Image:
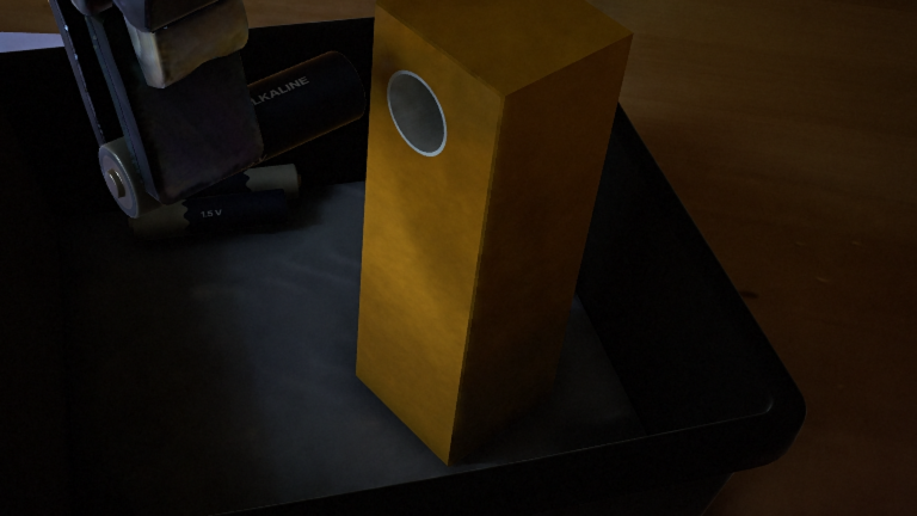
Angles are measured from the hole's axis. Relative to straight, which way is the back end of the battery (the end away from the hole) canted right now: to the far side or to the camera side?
Far side
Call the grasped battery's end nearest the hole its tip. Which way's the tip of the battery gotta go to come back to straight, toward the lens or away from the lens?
Away
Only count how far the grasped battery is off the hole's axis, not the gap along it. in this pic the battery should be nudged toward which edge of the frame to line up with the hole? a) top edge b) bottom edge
b
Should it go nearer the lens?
Yes
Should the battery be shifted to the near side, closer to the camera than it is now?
Yes
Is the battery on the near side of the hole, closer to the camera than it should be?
No
